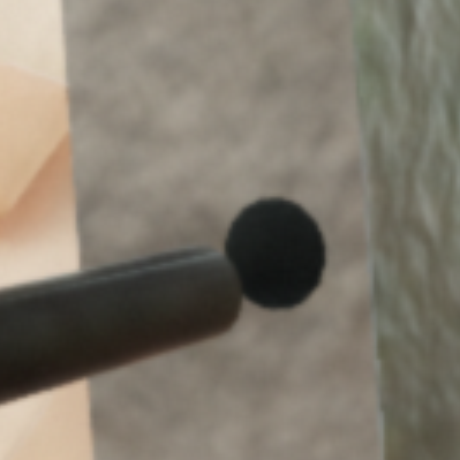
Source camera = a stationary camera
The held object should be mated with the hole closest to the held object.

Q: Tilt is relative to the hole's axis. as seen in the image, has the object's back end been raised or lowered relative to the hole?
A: it's been lowered.
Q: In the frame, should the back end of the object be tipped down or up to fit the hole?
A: up
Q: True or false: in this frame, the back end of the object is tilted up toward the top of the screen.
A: False
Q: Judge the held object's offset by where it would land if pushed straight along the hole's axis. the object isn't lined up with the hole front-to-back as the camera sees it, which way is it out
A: forward, toward the camera
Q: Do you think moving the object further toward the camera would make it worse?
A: Yes
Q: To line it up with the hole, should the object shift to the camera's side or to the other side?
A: the other side
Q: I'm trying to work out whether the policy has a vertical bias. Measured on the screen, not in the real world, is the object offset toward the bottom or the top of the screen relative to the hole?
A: Bottom
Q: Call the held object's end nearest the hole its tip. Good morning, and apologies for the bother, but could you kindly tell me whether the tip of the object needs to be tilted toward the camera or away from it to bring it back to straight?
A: Away
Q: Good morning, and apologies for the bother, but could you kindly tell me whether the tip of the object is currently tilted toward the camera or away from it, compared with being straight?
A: Toward
